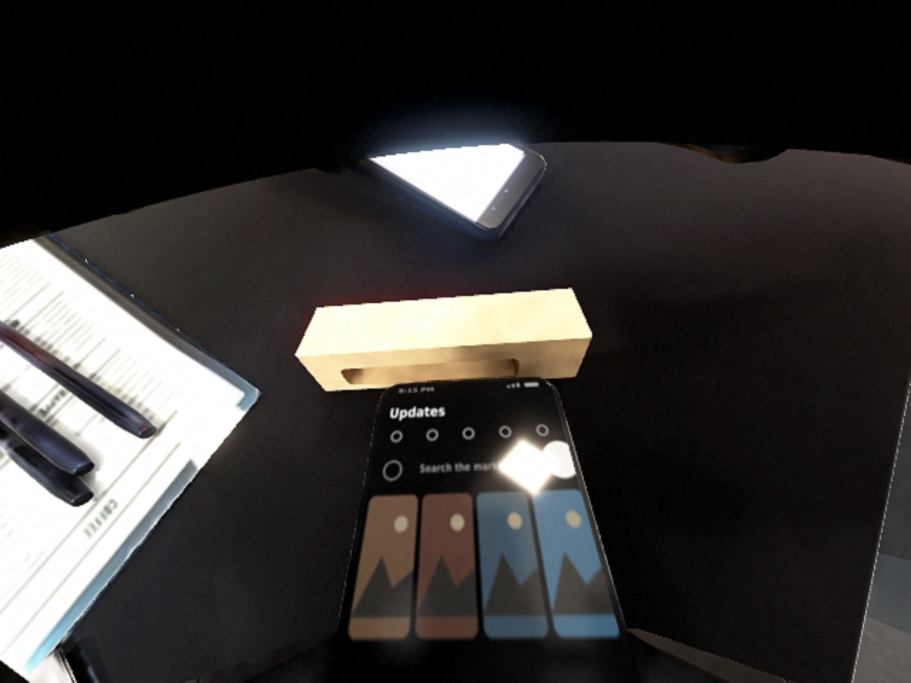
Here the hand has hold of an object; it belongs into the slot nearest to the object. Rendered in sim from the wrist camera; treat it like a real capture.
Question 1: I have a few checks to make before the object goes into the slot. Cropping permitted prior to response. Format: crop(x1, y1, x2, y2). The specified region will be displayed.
crop(140, 213, 610, 683)
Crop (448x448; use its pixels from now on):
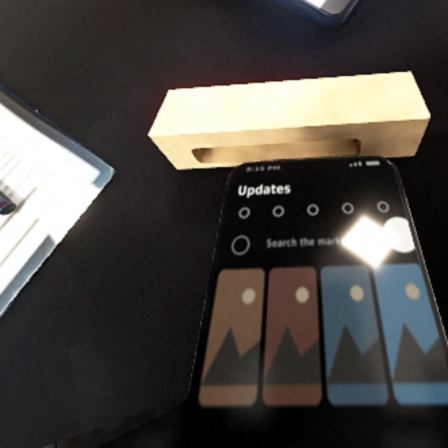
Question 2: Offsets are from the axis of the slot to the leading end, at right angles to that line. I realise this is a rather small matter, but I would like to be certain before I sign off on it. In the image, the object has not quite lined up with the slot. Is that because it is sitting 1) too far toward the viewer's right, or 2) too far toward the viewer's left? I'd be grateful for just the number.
1
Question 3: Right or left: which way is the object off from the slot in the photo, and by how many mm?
Right, 17 mm
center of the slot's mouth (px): (275, 151)
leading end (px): (310, 161)
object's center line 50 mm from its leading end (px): (316, 286)
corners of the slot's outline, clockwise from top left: (188, 148), (362, 138), (359, 154), (199, 163)
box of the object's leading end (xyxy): [238, 153, 384, 169]
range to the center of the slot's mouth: 12.8 cm
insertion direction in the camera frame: [-0.01, -0.76, 0.66]
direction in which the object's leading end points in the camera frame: [-0.01, -0.76, 0.65]
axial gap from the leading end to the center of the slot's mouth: 5 mm
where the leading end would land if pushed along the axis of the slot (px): (310, 153)
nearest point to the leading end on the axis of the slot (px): (275, 160)
